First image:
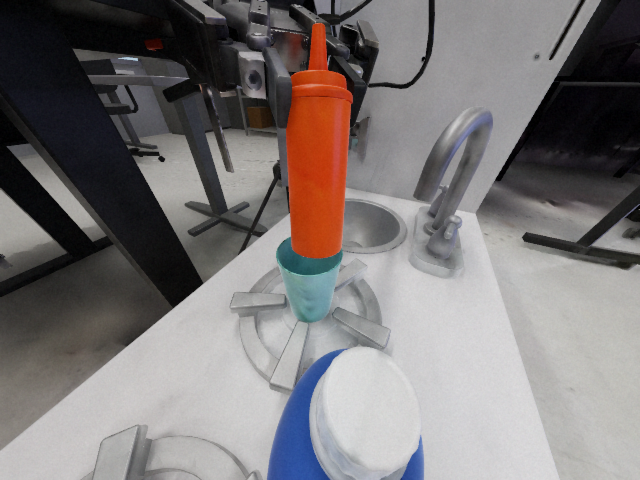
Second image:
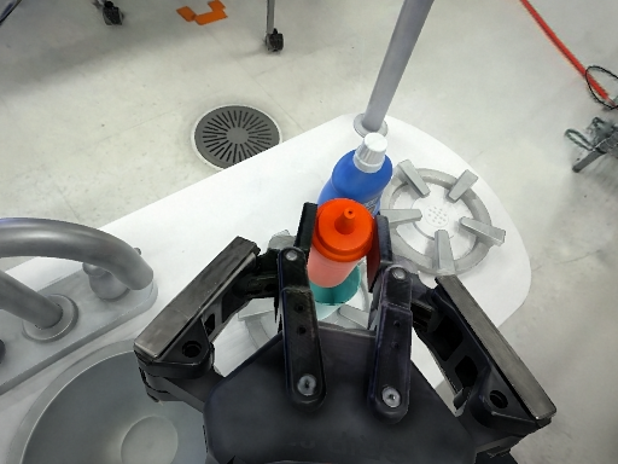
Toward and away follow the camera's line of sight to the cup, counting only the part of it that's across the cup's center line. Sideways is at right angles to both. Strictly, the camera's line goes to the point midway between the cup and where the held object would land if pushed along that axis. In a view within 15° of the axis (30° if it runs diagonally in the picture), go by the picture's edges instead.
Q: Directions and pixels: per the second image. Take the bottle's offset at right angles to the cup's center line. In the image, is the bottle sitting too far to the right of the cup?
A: No
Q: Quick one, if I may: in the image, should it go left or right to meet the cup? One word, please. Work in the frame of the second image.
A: right
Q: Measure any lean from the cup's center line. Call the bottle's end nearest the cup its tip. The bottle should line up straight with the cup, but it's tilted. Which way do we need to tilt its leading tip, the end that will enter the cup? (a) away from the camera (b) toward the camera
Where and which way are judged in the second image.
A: b
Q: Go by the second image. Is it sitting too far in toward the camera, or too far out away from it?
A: Too far out away from it
